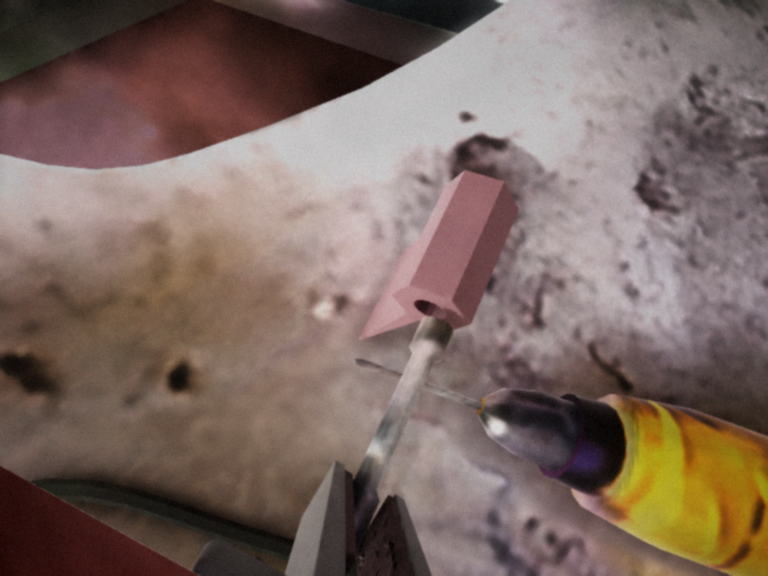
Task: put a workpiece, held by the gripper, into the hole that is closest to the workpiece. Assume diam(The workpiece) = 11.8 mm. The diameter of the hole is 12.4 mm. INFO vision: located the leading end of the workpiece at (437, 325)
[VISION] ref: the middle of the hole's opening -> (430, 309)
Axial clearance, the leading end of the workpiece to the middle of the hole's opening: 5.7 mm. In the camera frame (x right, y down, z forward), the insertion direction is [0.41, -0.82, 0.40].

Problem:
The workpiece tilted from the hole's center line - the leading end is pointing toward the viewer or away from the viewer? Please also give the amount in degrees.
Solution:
1° away

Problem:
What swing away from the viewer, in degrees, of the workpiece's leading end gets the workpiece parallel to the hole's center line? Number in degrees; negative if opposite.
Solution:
-1

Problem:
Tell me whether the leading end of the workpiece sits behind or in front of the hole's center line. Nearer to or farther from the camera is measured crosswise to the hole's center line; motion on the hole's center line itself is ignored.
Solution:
In front

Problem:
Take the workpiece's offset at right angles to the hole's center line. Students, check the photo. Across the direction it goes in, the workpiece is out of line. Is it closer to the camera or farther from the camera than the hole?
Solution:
Closer

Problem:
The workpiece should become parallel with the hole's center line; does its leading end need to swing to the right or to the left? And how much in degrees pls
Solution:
0°

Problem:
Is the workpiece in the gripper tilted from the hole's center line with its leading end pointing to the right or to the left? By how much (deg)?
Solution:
0°
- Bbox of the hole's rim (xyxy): [413, 299, 446, 319]
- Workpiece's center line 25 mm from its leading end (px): (409, 388)
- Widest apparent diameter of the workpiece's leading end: 34 px
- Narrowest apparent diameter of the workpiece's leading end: 13 px
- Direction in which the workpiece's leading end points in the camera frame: [0.42, -0.81, 0.41]
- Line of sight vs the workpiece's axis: 67°
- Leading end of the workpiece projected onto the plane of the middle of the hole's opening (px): (443, 311)
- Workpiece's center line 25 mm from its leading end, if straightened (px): (409, 389)
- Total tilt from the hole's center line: 1°
